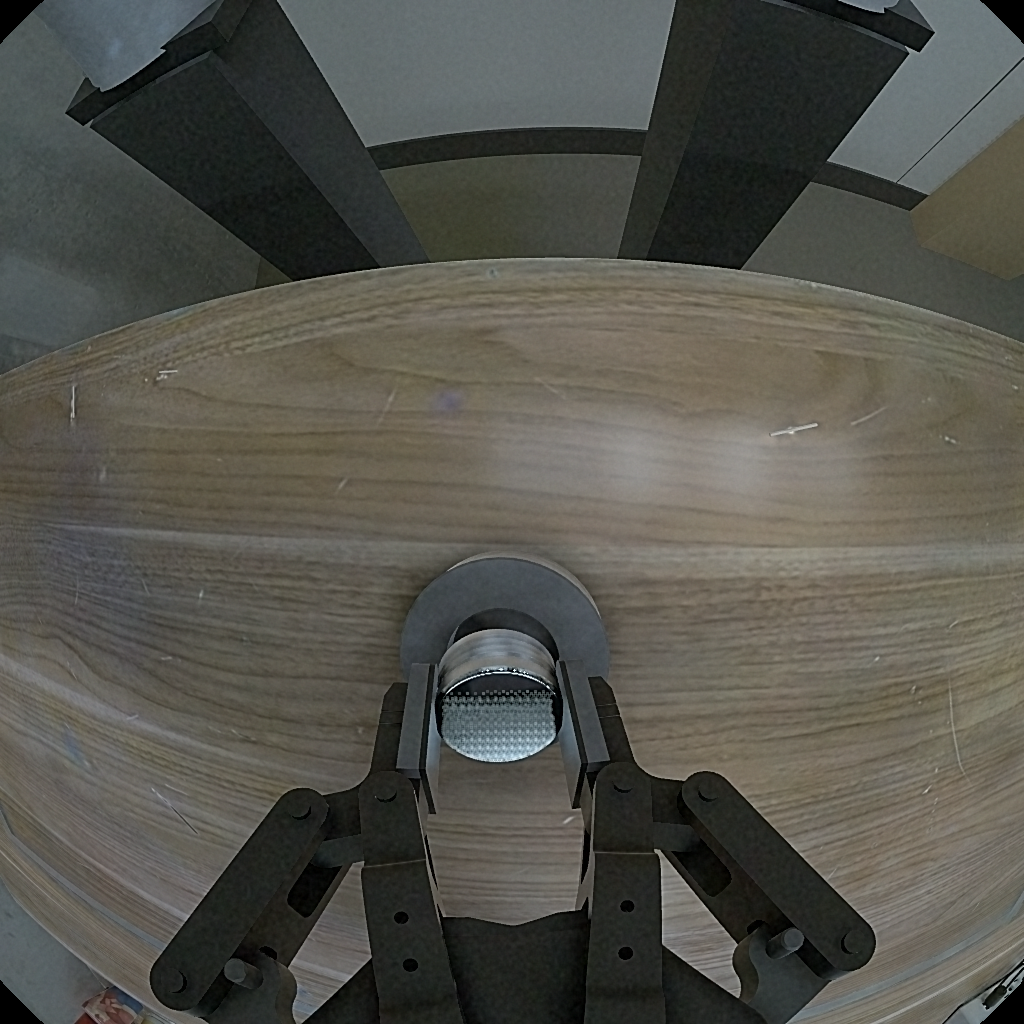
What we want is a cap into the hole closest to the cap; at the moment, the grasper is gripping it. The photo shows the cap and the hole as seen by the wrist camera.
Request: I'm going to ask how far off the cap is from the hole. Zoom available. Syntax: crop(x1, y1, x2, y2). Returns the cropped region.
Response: crop(400, 480, 620, 700)
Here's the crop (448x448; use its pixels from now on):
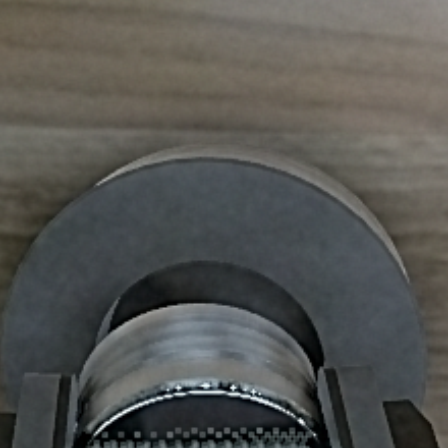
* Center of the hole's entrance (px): (208, 373)
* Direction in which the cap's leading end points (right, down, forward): [-0.06, -0.31, 0.95]
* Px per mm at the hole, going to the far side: 5.8
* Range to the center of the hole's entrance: 15.6 cm
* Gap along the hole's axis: 13 mm
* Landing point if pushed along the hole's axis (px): (207, 374)
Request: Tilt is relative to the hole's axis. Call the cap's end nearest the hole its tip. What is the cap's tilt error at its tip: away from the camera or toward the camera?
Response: The tip is off by 13° toward the camera.
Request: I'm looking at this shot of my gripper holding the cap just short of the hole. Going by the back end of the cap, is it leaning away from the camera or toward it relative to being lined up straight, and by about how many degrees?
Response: Away from the camera, 13°
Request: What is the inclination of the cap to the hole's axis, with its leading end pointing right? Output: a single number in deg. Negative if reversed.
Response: -13
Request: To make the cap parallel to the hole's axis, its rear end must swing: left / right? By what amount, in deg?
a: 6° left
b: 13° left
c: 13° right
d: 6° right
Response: b
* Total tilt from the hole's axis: 18°
